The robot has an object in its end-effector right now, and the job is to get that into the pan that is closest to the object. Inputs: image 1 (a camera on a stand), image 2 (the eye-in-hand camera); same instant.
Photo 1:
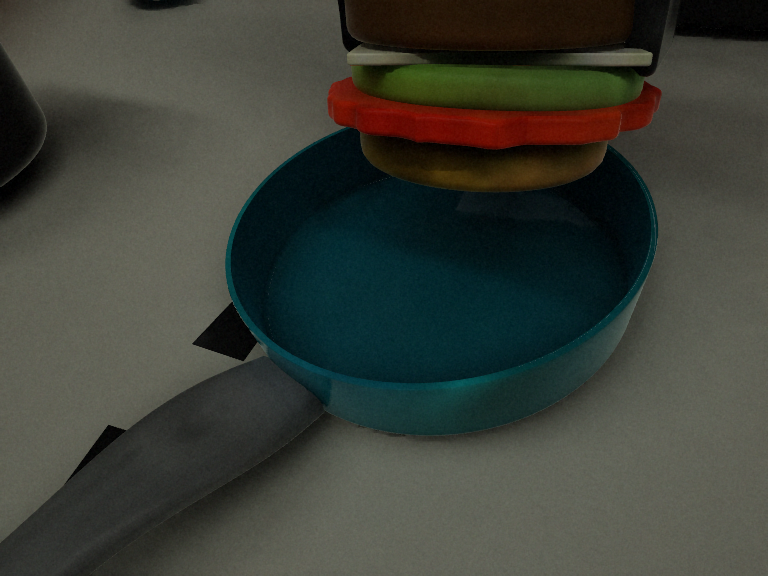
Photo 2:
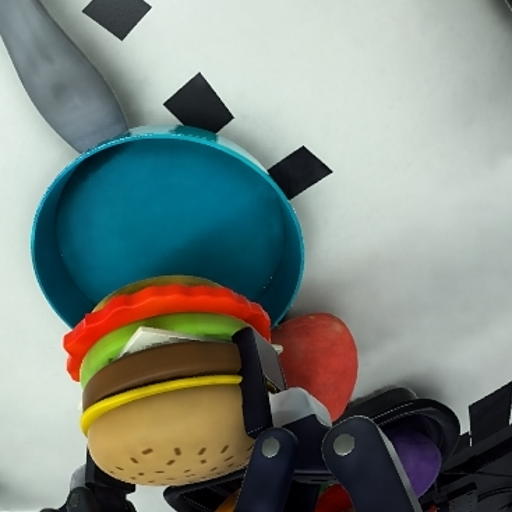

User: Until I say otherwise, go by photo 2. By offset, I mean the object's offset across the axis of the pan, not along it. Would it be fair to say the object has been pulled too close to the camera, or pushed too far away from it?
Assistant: pushed
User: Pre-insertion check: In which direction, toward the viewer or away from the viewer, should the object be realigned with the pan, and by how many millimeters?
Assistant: Toward the viewer, 16 mm
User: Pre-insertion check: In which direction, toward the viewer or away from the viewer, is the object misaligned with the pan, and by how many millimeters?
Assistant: Away from the viewer, 16 mm
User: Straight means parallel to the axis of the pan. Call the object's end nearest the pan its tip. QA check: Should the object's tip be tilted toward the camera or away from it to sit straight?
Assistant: The tip should be tilted 12° away from the camera.
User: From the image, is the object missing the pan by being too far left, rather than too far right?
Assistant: No
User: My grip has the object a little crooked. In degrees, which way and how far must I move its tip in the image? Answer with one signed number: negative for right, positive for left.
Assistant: -14°
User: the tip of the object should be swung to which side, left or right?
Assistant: right
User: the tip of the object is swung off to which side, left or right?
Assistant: left
